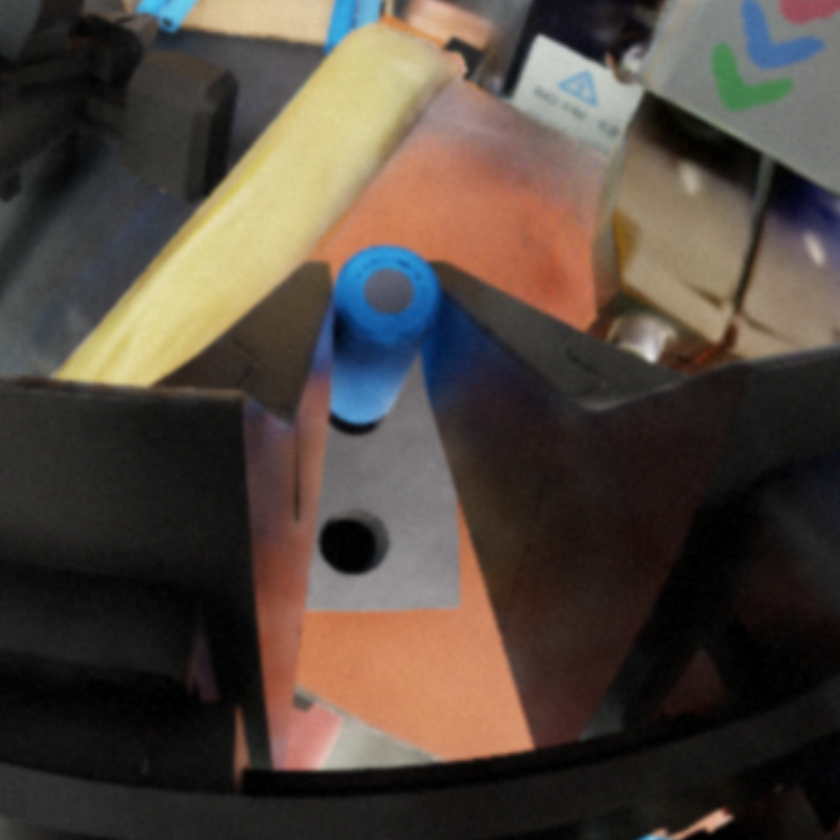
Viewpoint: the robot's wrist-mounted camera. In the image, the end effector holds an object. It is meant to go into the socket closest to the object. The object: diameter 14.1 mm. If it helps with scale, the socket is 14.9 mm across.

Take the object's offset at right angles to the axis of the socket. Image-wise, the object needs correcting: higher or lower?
Higher

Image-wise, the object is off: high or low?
Low
